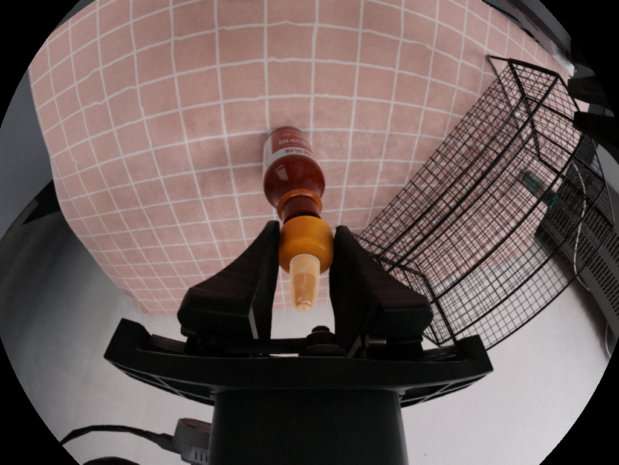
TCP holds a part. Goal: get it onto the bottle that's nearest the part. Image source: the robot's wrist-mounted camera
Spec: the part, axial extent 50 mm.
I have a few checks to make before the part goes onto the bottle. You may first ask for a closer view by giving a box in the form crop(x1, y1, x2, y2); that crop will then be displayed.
crop(230, 170, 410, 350)
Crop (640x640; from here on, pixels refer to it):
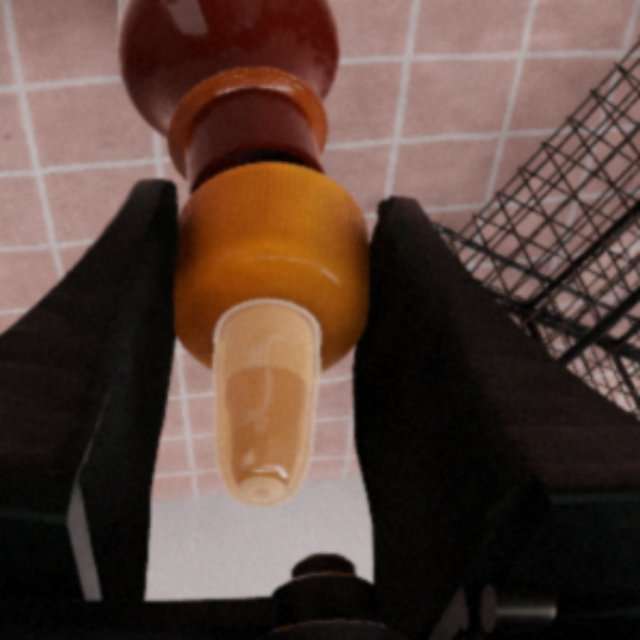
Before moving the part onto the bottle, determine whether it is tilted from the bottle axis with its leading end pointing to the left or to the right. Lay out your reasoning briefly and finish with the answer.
Leading end at [271, 240]
30 mm back along its center line: [270, 379]
If it were straight, that would be at [303, 386]
The difference has a component of 30.4 px to the left
At about 7.14 px/mm, that's 30.4 / 7.14 = 4.3 mm
Its rear end leans asin(4.3 / 30) = 8° that way, so its leading end points to the right
So: right
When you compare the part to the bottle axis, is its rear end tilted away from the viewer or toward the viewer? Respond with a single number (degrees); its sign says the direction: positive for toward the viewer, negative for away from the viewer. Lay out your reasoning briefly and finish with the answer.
Leading end at [271, 240]
30 mm back along its center line: [270, 379]
If it were straight, that would be at [303, 386]
The difference has a component of 11.1 px toward the viewer
At about 4.11 px/mm, that's 11.1 / 4.11 = 2.7 mm
Its rear end leans asin(2.7 / 30) = 5° that way, so its leading end points away from the viewer
So: +5
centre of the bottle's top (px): [259, 198]
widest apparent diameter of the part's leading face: 193 px
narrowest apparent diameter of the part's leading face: 148 px
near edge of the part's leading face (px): [255, 161]
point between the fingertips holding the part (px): [271, 247]
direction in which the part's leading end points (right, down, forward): [-0.01, -0.62, 0.78]
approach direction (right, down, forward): [-0.16, -0.67, 0.73]
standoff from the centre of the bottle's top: 11.2 mm
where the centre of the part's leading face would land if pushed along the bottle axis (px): [261, 196]
